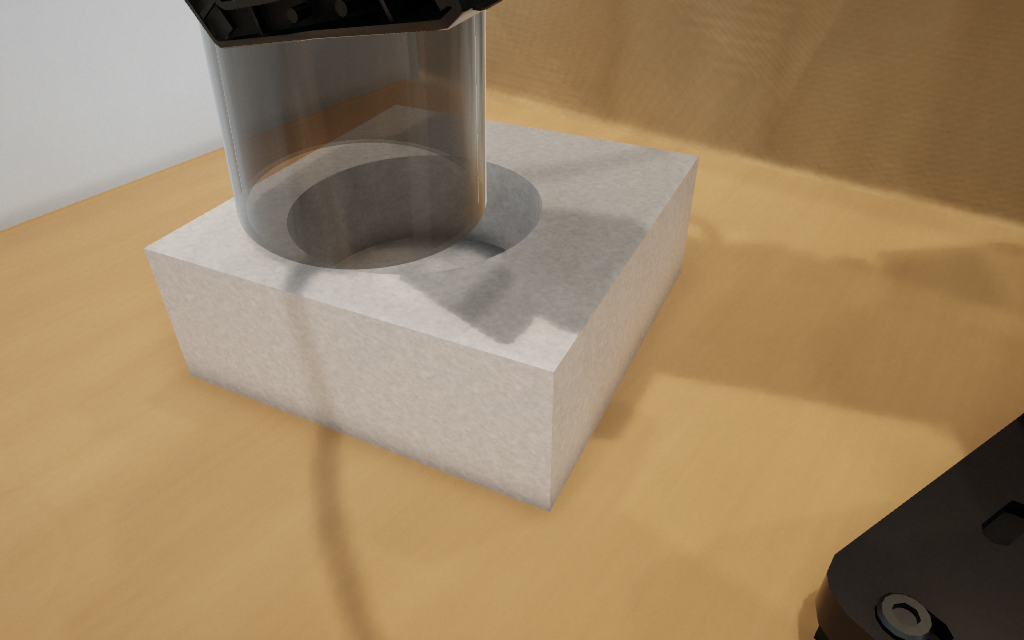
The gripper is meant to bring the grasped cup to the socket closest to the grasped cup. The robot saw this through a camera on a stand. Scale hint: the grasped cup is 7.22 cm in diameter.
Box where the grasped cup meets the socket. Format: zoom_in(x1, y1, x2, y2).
zoom_in(20, 0, 600, 580)
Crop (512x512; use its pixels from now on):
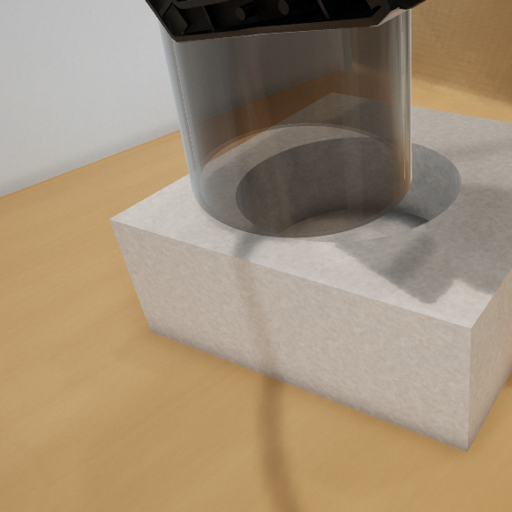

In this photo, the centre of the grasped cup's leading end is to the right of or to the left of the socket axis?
Left

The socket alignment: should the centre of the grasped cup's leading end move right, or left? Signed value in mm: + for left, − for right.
-15

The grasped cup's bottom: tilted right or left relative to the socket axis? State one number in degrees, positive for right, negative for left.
-3

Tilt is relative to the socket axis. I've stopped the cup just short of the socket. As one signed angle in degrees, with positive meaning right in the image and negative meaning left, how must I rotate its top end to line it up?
-3°

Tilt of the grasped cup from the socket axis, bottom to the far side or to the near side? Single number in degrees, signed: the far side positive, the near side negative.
+5

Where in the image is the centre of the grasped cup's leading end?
[304, 173]

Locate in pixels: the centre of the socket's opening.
[349, 182]

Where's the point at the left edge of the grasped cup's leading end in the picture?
[192, 179]

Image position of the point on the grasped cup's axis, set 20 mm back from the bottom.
[299, 118]

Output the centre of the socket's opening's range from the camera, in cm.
21.9 cm

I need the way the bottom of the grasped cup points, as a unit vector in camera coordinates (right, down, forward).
[-0.05, 0.75, 0.66]

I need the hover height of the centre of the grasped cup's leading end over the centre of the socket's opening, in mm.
4

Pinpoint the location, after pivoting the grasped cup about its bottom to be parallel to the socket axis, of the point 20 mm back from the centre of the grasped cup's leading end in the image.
[296, 116]

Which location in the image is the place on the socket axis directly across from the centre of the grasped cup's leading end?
[348, 170]

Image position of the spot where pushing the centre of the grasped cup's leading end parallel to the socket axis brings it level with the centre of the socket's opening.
[306, 184]
